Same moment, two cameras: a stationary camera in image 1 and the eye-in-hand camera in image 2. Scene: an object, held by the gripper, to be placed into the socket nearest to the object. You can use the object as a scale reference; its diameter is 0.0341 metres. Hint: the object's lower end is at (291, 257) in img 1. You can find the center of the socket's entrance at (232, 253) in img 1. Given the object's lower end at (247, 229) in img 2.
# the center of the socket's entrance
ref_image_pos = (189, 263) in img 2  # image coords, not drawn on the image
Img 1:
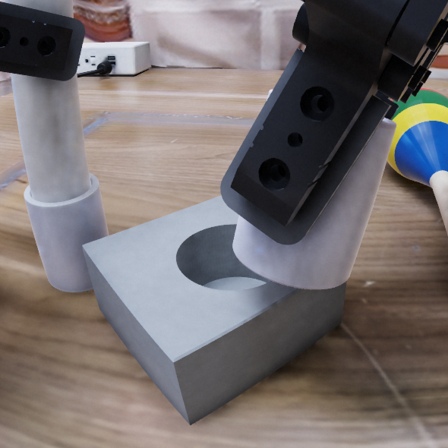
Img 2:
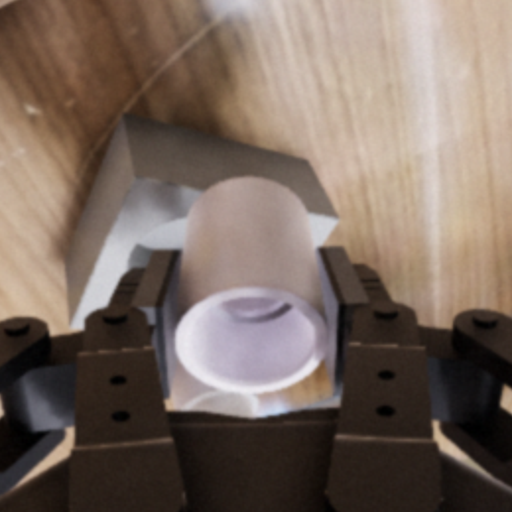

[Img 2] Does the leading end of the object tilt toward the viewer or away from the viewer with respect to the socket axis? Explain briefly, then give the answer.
If it were straight, the object would be seen about 46° from end-on
It's seen about 35° from end-on
Its tail end leans 46 - 35 = 11° toward the viewer, so its leading end points away from the viewer
Final answer: Away
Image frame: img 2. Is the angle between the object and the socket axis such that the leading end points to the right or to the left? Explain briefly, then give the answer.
Leading end at (247, 229)
30 mm back along its center line: (250, 303)
If it were straight, that would be at (279, 313)
The difference has a component of 25.5 px to the left
At about 4.21 px/mm, that's 25.5 / 4.21 = 6.1 mm
Its tail end leans asin(6.1 / 30) = 12° that way, so its leading end points to the right
Final answer: Right
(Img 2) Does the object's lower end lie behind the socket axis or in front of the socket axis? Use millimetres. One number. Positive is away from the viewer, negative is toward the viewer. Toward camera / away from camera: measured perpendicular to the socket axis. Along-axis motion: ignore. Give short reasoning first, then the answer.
Img 2: leading end at (247, 229), socket at (189, 263)
Img 1: leading end at (291, 257), socket at (232, 253)
Let g be the gap along the axis, d the offset away from img 2's camera, and s the offset to the right in img 2
s ≈ 19.4 mm
In img 2 it looks -5.0 mm out along the axis: 0.74 g + 0.67 d - 0.04 s = -5.0
In img 1 it looks 16.3 mm across the axis (right is positive): -0.95 d - 0.3 s = 16.3
Solving: g = 15.4 mm, d = -23.3 mm
Final answer: -23.3
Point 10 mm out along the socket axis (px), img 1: (231, 229)
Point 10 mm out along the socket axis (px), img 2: (195, 286)
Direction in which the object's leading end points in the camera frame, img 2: [-0.03, -0.51, 0.86]
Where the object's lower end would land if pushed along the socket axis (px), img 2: (234, 193)
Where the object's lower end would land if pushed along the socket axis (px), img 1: (290, 299)
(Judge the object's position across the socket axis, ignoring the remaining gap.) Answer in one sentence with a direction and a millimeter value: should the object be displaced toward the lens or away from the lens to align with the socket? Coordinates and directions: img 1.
It should be displaced 24.2 mm away from the lens.
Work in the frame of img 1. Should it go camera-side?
No.
